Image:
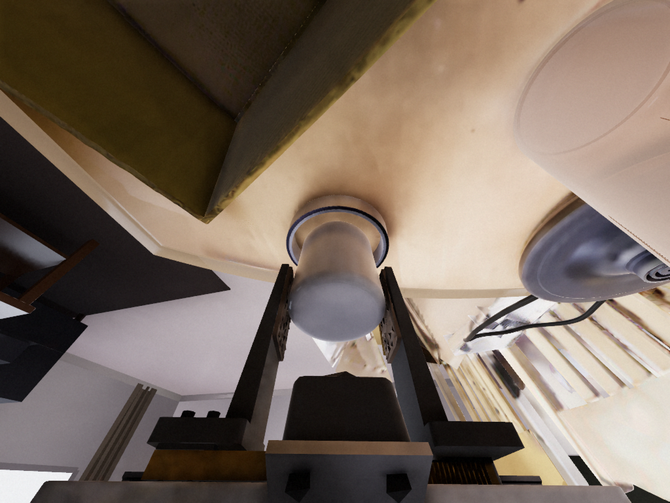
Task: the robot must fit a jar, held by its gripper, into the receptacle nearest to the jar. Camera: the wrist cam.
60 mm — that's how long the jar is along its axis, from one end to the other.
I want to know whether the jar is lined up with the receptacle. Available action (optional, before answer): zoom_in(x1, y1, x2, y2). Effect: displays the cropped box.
zoom_in(220, 170, 420, 370)
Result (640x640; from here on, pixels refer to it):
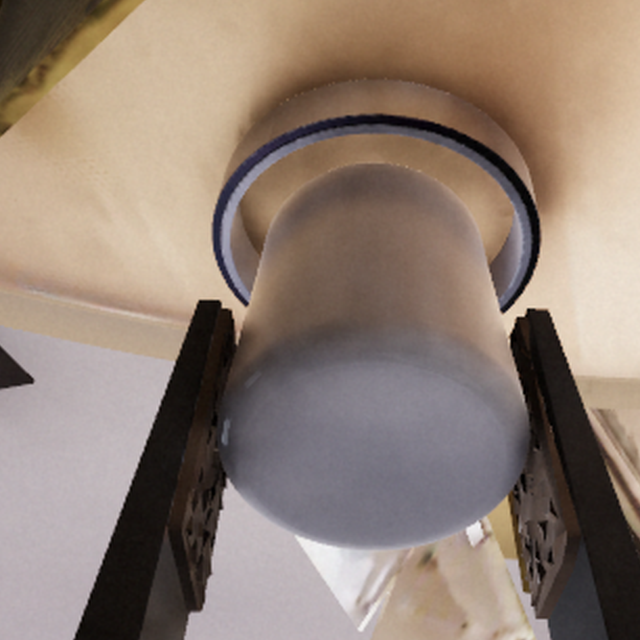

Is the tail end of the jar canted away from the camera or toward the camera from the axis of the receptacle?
Toward

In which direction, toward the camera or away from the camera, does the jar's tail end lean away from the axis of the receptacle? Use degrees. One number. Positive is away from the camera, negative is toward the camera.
-11

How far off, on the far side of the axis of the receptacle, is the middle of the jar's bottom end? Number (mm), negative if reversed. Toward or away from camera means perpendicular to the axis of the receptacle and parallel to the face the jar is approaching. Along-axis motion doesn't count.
-6.0

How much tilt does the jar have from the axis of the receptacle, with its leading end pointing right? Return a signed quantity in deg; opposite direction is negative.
-1

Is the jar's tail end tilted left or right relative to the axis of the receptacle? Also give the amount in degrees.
Right, 1°

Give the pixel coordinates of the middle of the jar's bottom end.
(373, 258)

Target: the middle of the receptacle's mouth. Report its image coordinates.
(375, 255)

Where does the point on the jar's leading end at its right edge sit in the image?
(481, 260)

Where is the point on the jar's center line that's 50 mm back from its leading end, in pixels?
(373, 416)

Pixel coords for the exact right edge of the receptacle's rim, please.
(520, 260)

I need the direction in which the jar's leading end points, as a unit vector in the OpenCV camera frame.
[0.01, -0.55, 0.84]

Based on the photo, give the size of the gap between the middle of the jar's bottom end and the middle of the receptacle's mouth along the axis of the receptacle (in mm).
7.3 mm

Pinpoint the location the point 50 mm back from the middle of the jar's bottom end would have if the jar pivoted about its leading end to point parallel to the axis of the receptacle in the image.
(367, 450)

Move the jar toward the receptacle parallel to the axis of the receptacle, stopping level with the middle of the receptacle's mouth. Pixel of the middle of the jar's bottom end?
(374, 237)
